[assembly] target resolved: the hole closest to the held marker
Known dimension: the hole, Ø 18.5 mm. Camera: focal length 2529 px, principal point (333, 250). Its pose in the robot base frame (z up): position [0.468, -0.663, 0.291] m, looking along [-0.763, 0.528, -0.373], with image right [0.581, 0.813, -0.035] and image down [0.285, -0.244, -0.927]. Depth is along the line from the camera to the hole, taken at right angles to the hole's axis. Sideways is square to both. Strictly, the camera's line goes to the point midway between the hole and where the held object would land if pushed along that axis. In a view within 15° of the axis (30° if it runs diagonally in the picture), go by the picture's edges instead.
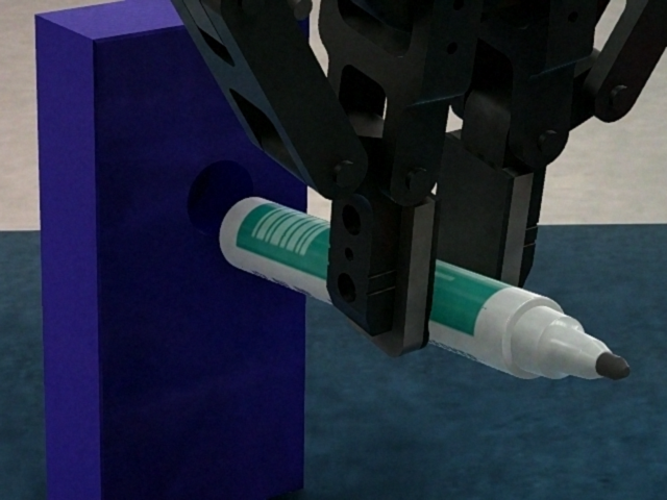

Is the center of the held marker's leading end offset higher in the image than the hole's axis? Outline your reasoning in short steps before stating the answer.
Leading end at (249, 232), hole at (220, 198)
Gap along the axis ≈ 12.1 mm
Pushed straight in, it lands at (220, 218)
Its miss has a component of 17.8 px down in the image
Scale that way ≈ 4.28 px/mm
Offset = 17.8 / 4.28 = 4.2 mm
So: no

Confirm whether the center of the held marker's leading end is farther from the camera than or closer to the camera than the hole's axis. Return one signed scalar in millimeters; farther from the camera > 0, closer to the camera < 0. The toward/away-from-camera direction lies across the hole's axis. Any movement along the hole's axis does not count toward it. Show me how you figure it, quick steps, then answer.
Leading end at (249, 232), hole at (220, 198)
Gap along the axis ≈ 12.1 mm
Pushed straight in, it lands at (220, 218)
Its miss has a component of 9.1 px farther from the camera
Scale that way ≈ 3.39 px/mm
Offset = 9.1 / 3.39 = 2.7 mm
So: +2.7

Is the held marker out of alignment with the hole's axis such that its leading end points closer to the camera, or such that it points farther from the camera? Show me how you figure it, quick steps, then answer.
Leading end at (249, 232)
50 mm back along its center line: (375, 279)
If it were straight, that would be at (378, 297)
The difference has a component of 10.0 px closer to the camera
At about 3.48 px/mm, that's 10.0 / 3.48 = 2.9 mm
Its back end leans asin(2.9 / 50) = 3° that way, so its leading end points farther from the camera
So: farther

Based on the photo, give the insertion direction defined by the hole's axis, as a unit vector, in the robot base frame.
[-1.00, 0.00, 0.00]

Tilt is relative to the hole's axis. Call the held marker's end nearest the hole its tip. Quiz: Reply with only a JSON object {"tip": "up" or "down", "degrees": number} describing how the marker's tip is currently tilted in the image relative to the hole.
{"tip": "down", "degrees": 4}

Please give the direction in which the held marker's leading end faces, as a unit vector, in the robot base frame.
[-1.00, 0.01, -0.09]

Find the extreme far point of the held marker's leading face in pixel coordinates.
(276, 245)

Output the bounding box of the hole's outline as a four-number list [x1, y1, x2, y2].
[187, 160, 253, 236]

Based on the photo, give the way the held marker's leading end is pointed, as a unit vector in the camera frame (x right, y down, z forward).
[-0.57, -0.21, 0.80]

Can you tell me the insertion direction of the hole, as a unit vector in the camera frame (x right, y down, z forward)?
[-0.58, -0.29, 0.76]
